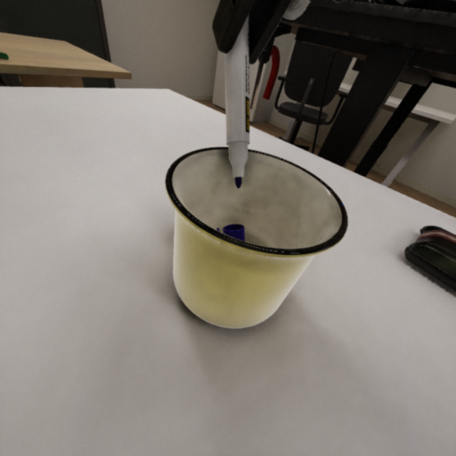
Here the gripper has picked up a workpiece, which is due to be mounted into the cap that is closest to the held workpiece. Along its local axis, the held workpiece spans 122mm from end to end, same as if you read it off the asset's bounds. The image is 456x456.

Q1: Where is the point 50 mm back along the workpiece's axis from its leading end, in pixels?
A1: (237, 107)
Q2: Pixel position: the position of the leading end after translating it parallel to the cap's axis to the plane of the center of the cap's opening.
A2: (241, 226)
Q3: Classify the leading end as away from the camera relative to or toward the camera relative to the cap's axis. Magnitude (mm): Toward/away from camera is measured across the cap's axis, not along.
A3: Hard to tell from this view: probably between 5.0 mm toward and 5.0 mm away. I'd look again from closer, or from another side.
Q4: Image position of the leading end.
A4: (238, 188)
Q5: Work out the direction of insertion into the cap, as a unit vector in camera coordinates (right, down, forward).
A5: [0.09, 0.95, 0.31]
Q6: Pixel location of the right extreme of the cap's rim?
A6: (242, 226)
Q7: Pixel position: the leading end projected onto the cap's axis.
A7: (230, 189)
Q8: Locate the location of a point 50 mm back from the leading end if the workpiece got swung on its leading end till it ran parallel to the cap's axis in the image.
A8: (232, 104)
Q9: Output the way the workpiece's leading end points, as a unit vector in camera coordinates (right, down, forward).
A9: [0.02, 0.98, 0.18]
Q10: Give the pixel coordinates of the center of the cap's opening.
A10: (233, 227)
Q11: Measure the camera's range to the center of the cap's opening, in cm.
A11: 14.5 cm
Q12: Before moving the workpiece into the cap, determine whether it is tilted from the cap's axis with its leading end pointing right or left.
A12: Left
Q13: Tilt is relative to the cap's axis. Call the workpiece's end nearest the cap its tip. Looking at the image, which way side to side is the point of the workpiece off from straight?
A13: Left
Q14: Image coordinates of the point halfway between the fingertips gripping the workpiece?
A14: (233, 46)
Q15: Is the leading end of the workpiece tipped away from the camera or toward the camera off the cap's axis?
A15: Toward
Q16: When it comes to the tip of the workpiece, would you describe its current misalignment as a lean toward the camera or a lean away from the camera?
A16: Toward
